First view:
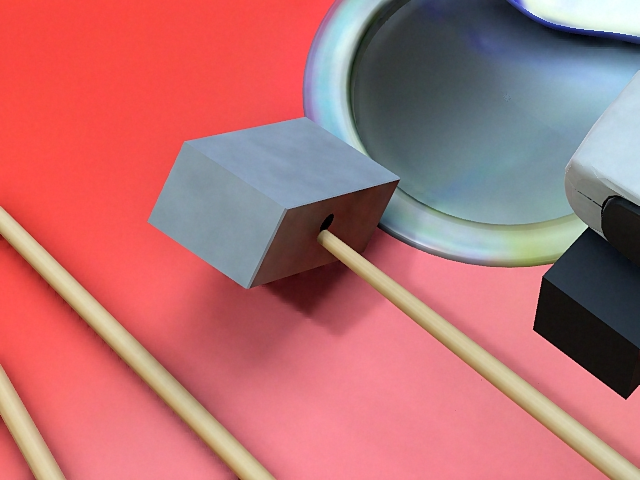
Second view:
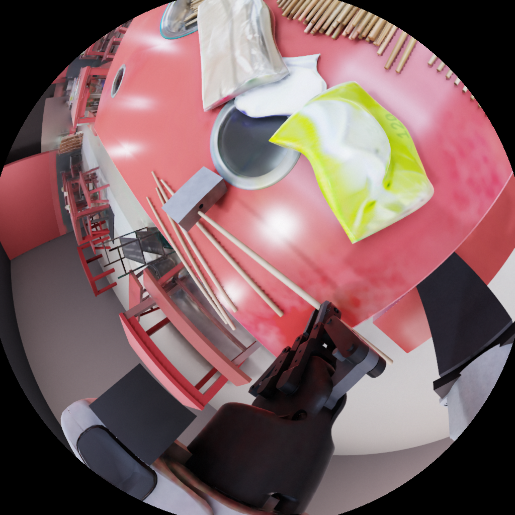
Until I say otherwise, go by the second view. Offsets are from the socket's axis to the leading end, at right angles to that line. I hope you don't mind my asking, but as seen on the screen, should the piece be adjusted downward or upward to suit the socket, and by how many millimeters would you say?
Upward, 6.7 mm
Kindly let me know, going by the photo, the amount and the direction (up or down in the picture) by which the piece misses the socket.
Down, 6.7 mm
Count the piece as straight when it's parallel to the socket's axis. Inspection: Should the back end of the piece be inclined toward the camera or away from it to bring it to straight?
The back end should be inclined 5.8° toward the camera.
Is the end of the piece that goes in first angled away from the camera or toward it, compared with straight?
toward
